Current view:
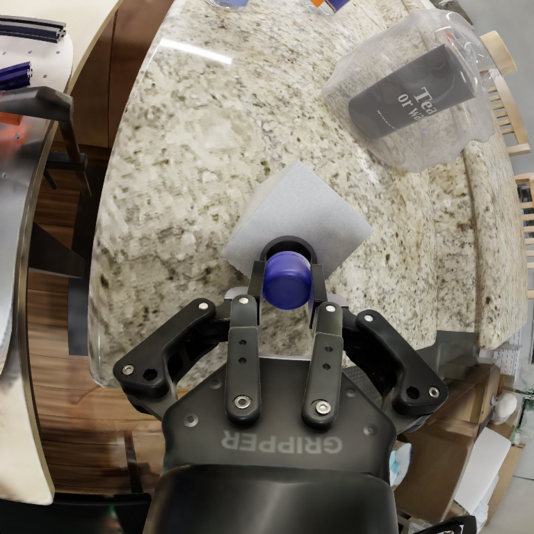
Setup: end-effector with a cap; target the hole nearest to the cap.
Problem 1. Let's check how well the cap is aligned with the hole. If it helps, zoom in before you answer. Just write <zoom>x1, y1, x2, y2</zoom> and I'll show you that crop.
<zoom>240, 220, 340, 320</zoom>
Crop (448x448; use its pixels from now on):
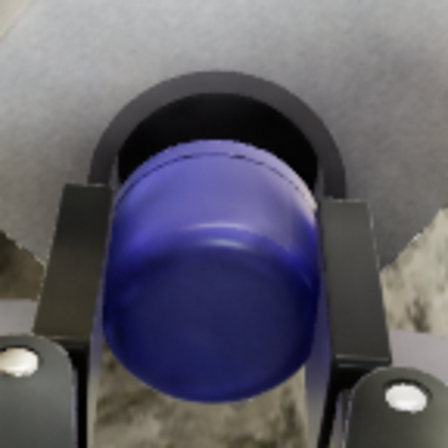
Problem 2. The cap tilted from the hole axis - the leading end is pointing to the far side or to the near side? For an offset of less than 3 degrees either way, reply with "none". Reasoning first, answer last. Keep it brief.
Leading end at [214, 231]
20 mm back along its center line: [211, 312]
If it were straight, that would be at [213, 291]
The difference has a component of 22.7 px to the far side
At about 6.81 px/mm, that's 22.7 / 6.81 = 3.3 mm
Its rear end leans asin(3.3 / 20) = 9° that way, so its leading end points to the near side
So: Near side
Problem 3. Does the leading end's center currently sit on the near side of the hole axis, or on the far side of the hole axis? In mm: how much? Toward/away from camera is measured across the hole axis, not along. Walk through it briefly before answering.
Leading end at [214, 231], hole at [216, 196]
Gap along the axis ≈ 5.9 mm
Pushed straight in, it lands at [215, 216]
Its miss has a component of 20.5 px to the far side
Scale that way ≈ 6.2 px/mm
Offset = 20.5 / 6.2 = 3.3 mm
So: Far side, 3.3 mm
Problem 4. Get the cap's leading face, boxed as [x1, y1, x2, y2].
[110, 138, 319, 316]
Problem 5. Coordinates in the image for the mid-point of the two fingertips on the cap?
[214, 249]
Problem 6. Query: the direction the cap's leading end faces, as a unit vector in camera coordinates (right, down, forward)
[0.08, -0.52, 0.85]
